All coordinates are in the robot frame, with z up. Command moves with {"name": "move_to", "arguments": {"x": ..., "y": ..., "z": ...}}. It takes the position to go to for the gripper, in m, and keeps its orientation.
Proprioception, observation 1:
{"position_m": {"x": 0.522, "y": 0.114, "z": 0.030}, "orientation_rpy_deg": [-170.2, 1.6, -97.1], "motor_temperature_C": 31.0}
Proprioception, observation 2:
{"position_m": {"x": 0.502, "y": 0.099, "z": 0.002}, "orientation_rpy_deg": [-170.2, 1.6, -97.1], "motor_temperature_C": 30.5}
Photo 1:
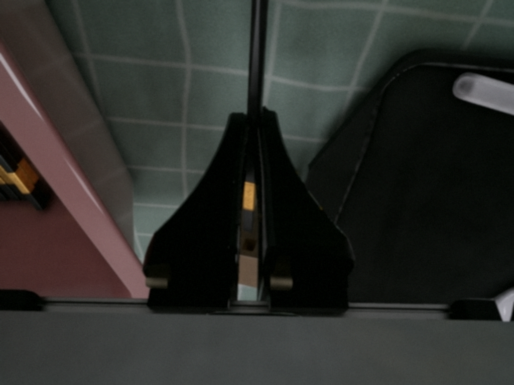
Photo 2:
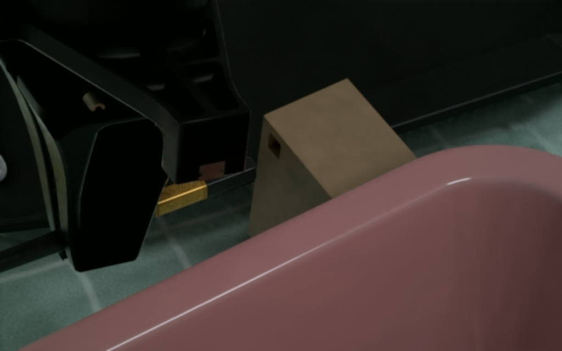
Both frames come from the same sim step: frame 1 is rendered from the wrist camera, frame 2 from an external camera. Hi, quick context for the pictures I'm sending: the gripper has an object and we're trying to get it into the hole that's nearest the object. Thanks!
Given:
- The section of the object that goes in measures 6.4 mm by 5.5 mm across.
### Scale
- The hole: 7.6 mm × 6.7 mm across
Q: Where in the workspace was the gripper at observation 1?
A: {"x": 0.522, "y": 0.114, "z": 0.030}

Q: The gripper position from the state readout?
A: {"x": 0.502, "y": 0.099, "z": 0.002}
